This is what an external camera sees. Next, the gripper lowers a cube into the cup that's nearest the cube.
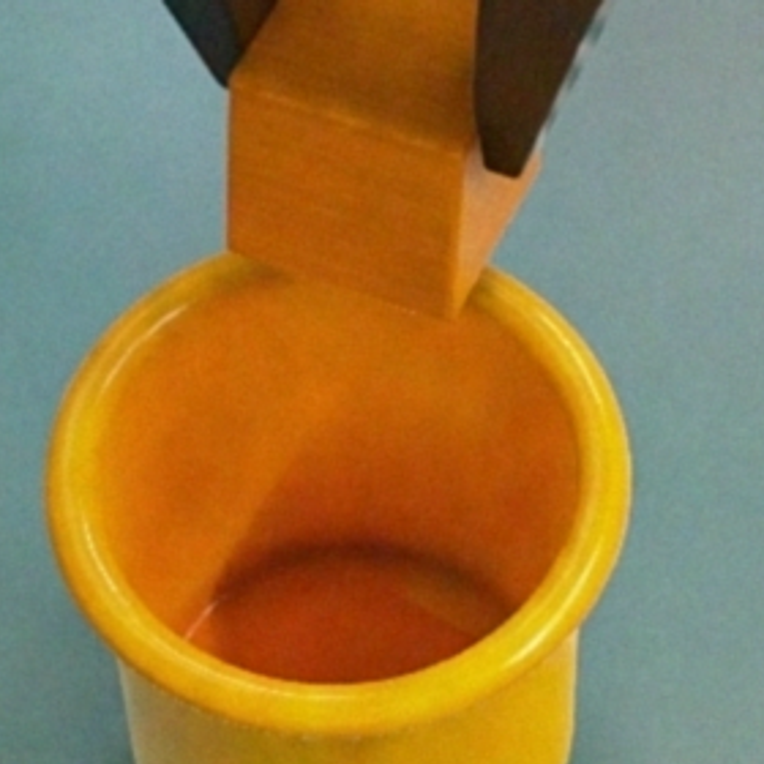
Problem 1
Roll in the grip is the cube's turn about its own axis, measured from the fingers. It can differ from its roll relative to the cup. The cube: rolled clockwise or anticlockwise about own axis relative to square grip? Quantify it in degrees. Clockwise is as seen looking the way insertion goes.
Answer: 0 deg

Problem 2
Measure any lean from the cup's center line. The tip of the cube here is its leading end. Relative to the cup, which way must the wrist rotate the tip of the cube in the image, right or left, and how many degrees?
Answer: Right, 4 degrees

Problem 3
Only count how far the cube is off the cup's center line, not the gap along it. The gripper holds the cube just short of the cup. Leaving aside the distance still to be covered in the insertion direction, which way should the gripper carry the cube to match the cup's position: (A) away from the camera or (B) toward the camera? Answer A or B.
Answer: B

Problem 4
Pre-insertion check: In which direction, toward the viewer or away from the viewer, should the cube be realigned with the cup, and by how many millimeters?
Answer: Toward the viewer, 26.9 mm

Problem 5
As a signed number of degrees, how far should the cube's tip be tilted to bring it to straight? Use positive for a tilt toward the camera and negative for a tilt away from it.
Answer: -10°

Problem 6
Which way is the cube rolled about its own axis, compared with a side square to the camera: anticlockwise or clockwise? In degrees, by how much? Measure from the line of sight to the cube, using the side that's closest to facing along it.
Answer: 20 deg clockwise
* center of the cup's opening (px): (336, 466)
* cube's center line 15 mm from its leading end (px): (388, 107)
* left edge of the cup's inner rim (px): (87, 480)
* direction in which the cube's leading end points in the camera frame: [-0.03, 0.66, 0.75]
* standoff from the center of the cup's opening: 6.4 mm
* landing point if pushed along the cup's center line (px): (384, 244)
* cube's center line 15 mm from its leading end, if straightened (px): (379, 128)
